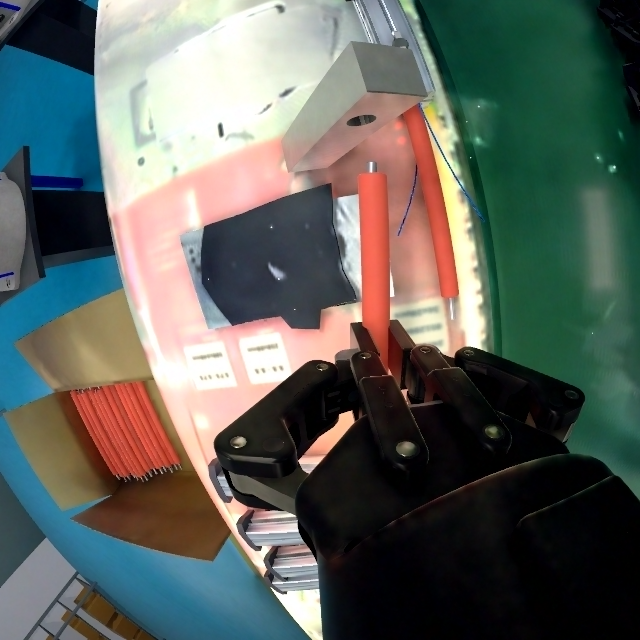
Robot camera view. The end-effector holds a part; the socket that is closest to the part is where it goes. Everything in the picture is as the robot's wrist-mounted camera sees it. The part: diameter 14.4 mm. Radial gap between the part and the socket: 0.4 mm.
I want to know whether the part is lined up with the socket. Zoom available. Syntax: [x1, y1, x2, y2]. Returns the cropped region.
[270, 80, 470, 280]
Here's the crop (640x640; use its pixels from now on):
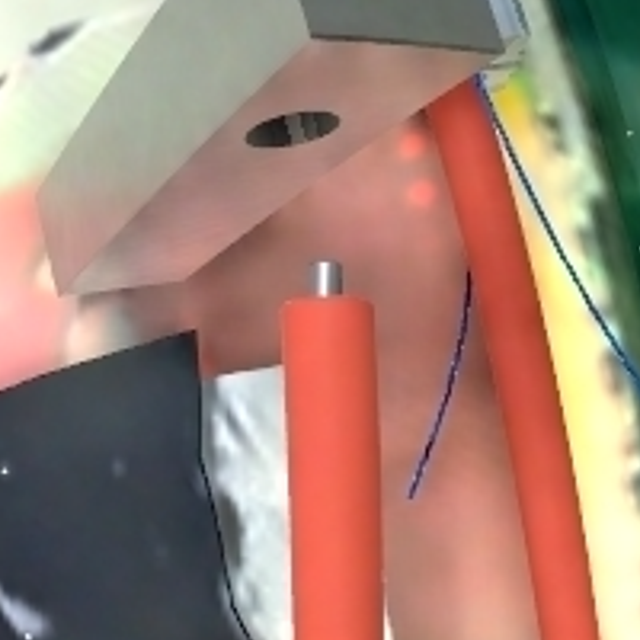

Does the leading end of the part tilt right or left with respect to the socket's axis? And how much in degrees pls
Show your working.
Leading end at (324, 262)
50 mm back along its center line: (337, 577)
If it were straight, that would be at (390, 572)
The difference has a component of 53.5 px left
At about 6.33 px/mm, that's 53.5 / 6.33 = 8.5 mm
Its rear end leans asin(8.5 / 50) = 10° that way, so its leading end points right
=> 10 deg right

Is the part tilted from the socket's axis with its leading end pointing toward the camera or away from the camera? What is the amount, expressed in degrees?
0 deg
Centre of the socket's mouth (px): (292, 130)
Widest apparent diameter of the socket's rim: 97 px
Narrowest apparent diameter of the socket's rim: 32 px
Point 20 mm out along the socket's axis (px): (322, 246)
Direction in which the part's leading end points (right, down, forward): [-0.05, -0.96, -0.28]
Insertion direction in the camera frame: [-0.21, -0.95, -0.24]

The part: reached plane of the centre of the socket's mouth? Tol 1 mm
No
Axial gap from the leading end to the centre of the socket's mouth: 21.7 mm
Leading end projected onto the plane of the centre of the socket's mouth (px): (292, 137)
